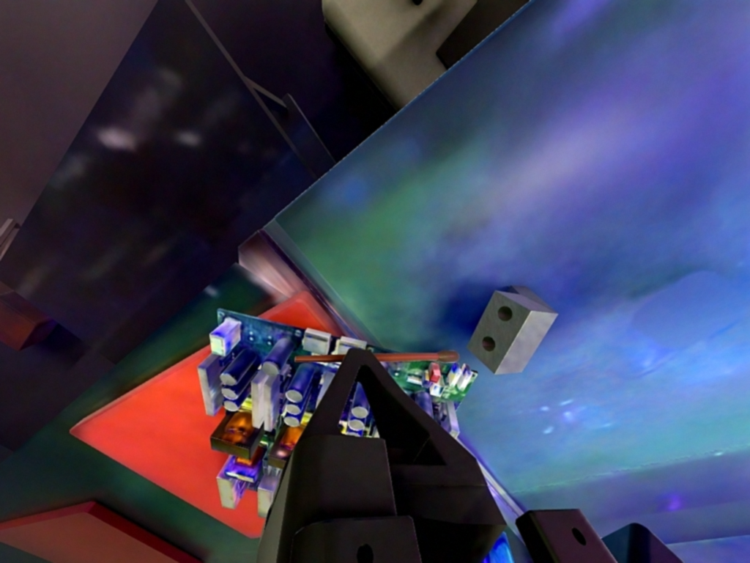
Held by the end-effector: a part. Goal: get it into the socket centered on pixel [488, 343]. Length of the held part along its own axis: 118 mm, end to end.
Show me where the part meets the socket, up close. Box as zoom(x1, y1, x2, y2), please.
zoom(400, 310, 520, 430)
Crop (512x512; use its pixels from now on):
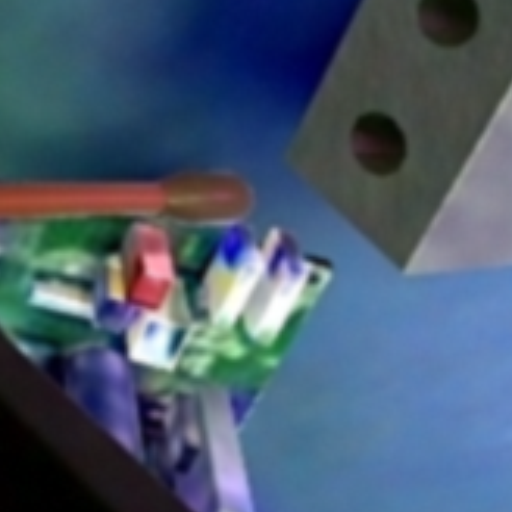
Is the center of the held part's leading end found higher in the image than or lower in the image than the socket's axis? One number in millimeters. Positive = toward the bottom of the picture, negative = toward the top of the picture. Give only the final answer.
9
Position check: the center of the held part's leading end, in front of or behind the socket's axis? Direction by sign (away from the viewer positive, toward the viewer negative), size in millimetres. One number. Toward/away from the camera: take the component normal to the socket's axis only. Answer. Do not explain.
4
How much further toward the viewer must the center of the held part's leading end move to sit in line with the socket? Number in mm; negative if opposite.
4
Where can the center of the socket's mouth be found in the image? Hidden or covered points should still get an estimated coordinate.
[377, 143]
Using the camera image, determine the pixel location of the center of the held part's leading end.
[243, 197]
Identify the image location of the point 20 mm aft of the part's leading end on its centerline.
[157, 198]
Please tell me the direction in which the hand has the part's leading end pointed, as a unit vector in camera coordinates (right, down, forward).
[0.89, 0.13, 0.44]
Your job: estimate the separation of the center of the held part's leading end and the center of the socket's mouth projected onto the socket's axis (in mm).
32
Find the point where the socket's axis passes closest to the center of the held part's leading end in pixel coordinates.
[255, 143]
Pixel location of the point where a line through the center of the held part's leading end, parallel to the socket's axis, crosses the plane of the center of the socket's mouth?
[365, 193]
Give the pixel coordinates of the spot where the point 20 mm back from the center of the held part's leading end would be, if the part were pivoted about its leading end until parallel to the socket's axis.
[157, 199]
